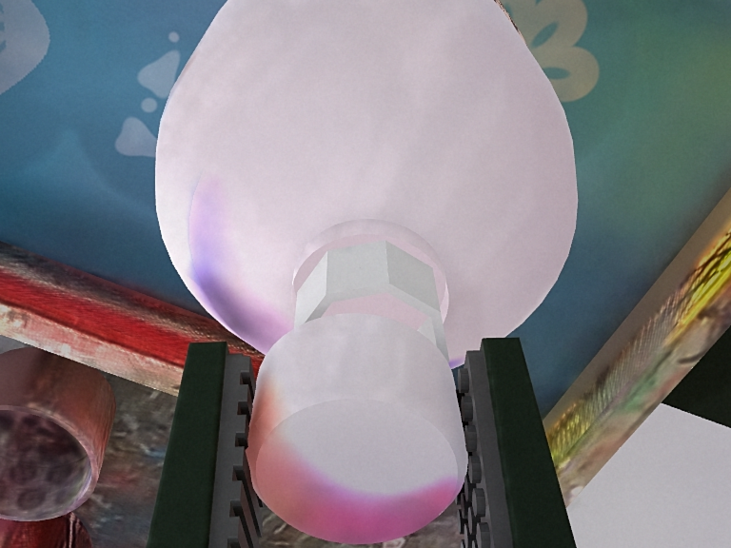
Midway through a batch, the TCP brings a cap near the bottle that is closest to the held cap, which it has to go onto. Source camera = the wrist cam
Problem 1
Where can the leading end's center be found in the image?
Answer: (356,394)
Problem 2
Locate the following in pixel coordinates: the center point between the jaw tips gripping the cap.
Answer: (356,408)
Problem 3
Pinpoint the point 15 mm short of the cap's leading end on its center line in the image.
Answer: (358,469)
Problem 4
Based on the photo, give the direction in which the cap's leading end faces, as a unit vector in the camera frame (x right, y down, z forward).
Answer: [-0.03, -0.49, 0.87]
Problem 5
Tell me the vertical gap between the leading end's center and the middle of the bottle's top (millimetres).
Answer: 5.2 mm
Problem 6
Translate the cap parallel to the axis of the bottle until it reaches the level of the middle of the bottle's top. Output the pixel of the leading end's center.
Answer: (355,371)
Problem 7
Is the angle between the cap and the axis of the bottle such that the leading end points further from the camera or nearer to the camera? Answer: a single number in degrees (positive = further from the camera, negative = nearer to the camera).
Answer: +2
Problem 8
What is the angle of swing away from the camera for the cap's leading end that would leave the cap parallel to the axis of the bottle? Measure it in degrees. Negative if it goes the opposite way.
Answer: -2
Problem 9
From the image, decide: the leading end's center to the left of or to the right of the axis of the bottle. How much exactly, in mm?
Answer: Left, 2.5 mm
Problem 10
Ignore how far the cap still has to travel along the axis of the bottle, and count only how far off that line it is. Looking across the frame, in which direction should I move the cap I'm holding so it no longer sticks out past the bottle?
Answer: To the right.
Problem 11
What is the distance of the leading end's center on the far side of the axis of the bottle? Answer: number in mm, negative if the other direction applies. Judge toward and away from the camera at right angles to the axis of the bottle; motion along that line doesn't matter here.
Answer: +3.7
